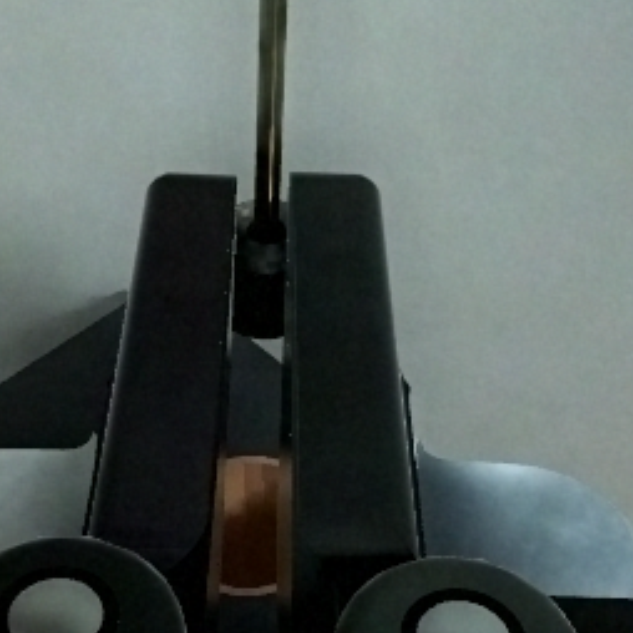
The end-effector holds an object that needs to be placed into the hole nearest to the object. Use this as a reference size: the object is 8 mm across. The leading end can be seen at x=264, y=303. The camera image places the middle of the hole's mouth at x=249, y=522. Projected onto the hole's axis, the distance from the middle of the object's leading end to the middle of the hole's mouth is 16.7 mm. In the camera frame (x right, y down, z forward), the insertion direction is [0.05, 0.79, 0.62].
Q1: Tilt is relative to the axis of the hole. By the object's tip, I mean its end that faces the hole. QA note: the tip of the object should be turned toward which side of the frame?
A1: Right
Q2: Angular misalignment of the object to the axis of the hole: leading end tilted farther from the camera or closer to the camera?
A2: farther
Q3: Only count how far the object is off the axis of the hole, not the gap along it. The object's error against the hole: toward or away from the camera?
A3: Away
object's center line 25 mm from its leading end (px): x=271, y=56
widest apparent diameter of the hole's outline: 151 px
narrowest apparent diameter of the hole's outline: 126 px
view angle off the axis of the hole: 36.1°
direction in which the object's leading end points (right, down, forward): [-0.01, 0.73, 0.68]
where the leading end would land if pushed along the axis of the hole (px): x=270, y=442
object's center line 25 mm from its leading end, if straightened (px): x=251, y=38
